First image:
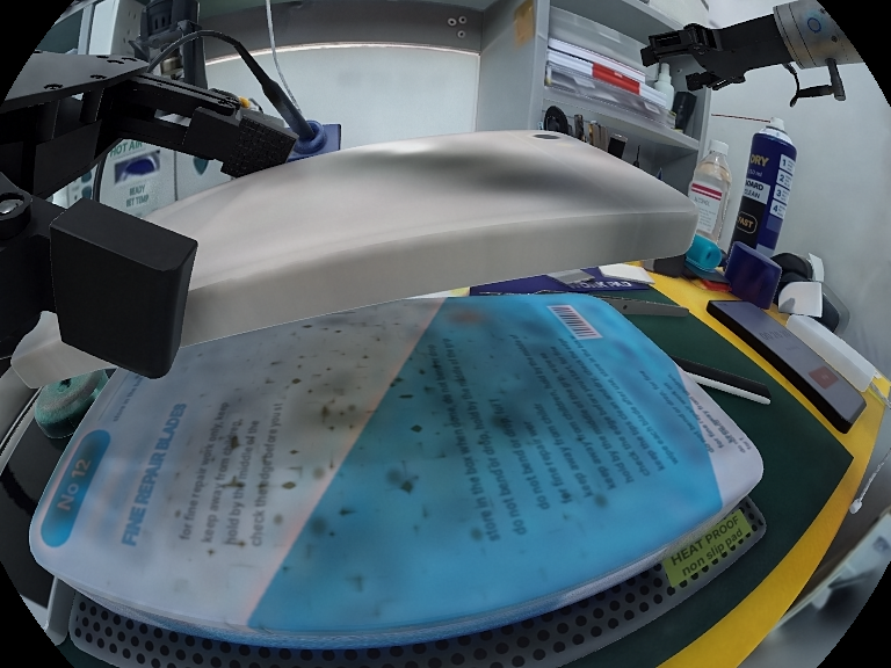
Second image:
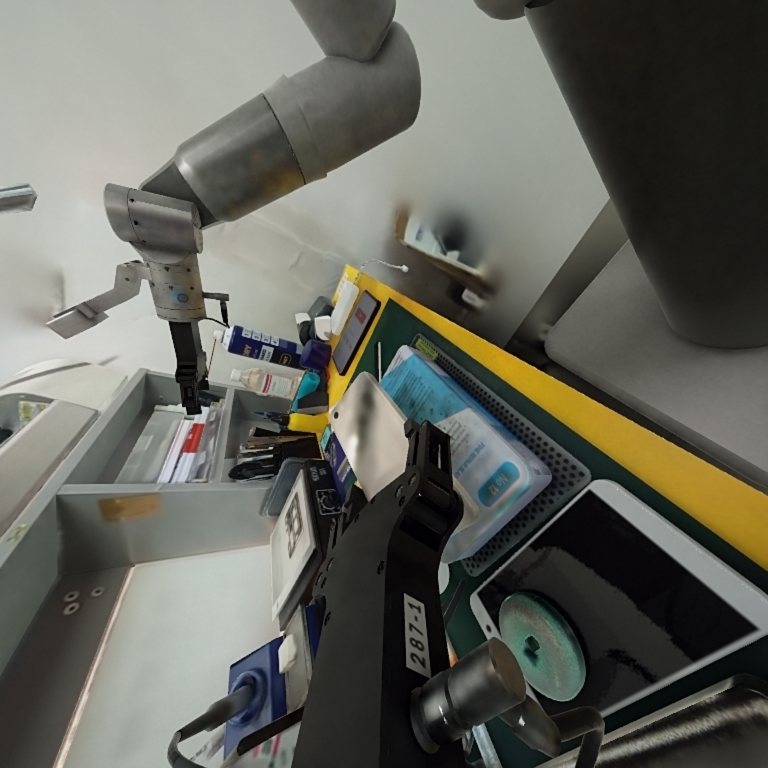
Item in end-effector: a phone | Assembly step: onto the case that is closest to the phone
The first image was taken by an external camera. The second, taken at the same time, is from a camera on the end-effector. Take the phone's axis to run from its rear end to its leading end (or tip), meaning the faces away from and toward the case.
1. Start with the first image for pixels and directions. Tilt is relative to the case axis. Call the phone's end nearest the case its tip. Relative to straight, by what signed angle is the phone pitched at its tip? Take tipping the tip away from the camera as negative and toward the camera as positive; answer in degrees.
-9°
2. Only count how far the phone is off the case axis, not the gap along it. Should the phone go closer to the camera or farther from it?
Closer
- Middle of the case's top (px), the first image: (390, 394)
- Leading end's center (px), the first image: (299, 229)
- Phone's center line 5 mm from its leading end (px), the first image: (293, 208)
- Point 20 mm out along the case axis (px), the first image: (387, 320)
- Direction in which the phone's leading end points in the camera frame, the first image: [0.07, 0.72, 0.69]
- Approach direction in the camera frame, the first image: [-0.06, 0.85, 0.52]
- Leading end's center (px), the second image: (387, 452)
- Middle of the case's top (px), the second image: (417, 431)
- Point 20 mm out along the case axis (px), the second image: (401, 428)
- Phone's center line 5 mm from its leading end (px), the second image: (383, 451)
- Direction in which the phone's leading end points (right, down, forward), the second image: [0.64, 0.25, 0.72]
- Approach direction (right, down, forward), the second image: [0.81, 0.21, 0.55]
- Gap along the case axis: 37.1 mm
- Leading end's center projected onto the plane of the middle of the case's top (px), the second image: (420, 454)
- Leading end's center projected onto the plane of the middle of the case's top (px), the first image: (319, 370)
